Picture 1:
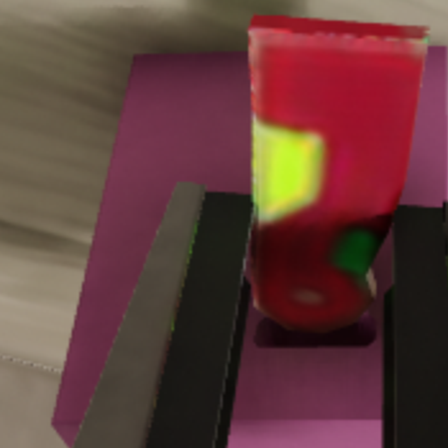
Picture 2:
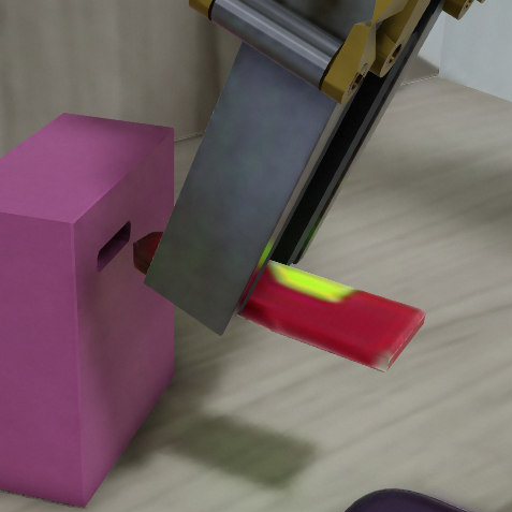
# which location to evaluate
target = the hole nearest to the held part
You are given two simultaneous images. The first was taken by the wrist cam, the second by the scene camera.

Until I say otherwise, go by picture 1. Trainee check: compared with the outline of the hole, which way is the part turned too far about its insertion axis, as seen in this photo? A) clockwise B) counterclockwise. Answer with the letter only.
B
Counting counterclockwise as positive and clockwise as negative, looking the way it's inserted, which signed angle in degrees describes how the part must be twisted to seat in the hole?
-2°
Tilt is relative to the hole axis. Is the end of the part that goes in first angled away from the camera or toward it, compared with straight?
toward
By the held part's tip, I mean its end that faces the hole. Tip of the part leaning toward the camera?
Yes
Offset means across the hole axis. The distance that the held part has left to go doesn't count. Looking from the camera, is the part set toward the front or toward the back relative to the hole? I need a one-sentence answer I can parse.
It is set toward the front.
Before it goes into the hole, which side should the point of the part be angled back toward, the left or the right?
It should be angled back toward the right.
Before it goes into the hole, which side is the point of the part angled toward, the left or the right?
It's angled toward the left.
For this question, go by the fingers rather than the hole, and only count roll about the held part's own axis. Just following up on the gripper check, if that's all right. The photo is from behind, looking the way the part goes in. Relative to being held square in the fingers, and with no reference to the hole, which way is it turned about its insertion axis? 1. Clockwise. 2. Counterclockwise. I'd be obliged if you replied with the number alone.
2
